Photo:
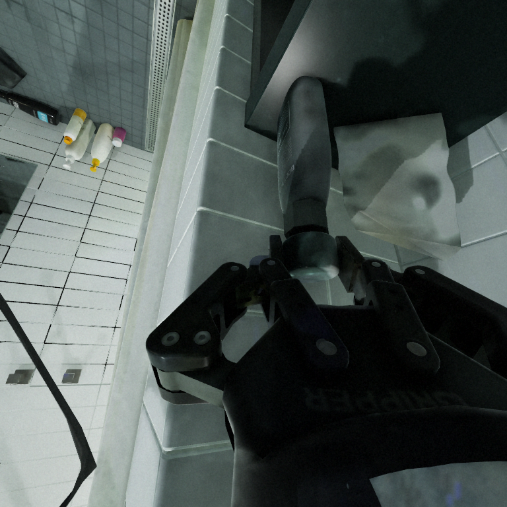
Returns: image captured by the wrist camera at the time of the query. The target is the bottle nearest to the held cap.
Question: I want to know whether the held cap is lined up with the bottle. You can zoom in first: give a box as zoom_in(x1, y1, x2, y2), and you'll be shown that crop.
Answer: zoom_in(260, 210, 360, 310)
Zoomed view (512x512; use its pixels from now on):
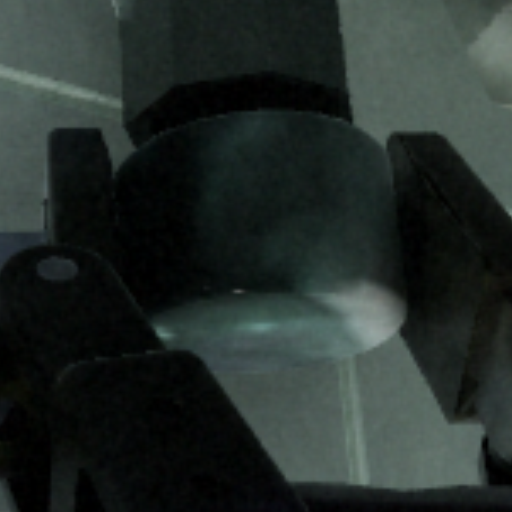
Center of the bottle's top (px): (241, 131)
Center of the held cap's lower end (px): (246, 168)
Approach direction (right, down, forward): [0.02, -0.91, 0.40]
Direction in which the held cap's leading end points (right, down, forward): [0.02, -0.92, 0.39]
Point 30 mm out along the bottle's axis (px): (259, 340)
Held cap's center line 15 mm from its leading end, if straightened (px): (255, 273)
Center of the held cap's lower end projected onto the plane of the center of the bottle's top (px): (242, 125)

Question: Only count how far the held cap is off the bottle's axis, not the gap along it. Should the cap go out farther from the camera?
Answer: Yes

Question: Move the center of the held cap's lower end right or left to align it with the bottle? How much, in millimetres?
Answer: 0.3 mm left

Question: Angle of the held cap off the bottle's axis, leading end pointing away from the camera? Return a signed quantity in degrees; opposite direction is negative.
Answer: -1

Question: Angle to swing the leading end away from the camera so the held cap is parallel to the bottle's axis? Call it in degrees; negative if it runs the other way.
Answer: +1

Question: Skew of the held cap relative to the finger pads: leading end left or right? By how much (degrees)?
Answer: 1° left
